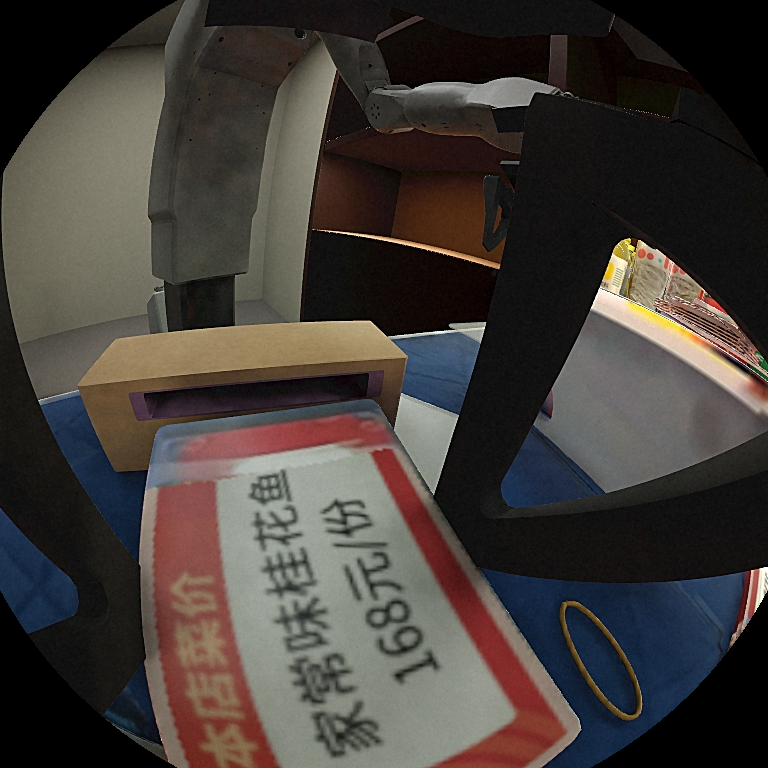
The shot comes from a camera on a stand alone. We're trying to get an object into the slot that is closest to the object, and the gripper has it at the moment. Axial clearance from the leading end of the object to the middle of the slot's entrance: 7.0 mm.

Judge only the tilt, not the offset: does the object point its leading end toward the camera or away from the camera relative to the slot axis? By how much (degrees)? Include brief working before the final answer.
If it were straight, the object would be seen about 36° from end-on
It's seen about 41° from end-on
Its rear end leans 41 - 36 = 5° away from the camera, so its leading end points toward the camera
Final answer: 5° toward
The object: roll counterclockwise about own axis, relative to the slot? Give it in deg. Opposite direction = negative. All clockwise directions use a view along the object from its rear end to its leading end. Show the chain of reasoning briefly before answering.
Across its leading end, its midline runs from x=161, y=429 to x=371, y=401
Matched to the slot, that would run from x=160, y=427 to x=370, y=403
So it's rolled about 2° counterclockwise
Final answer: 2
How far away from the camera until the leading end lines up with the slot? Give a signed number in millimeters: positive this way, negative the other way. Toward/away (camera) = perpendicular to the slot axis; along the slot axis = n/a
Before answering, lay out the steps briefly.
Leading end at x=266, y=416, slot at x=256, y=395
Gap along the axis ≈ 7.0 mm
Pushed straight in, it lands at x=264, y=401
Its miss has a component of 6.5 px away from the camera
Scale that way ≈ 3.06 px/mm
Offset = 6.5 / 3.06 = 2.1 mm
Final answer: -2.1
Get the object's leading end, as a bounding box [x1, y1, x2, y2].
[159, 397, 371, 433]
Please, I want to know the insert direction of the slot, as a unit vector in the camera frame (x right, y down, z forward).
[-0.39, -0.50, 0.77]
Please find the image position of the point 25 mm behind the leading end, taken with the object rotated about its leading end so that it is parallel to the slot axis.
x=278, y=490
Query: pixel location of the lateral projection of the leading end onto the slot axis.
x=257, y=410
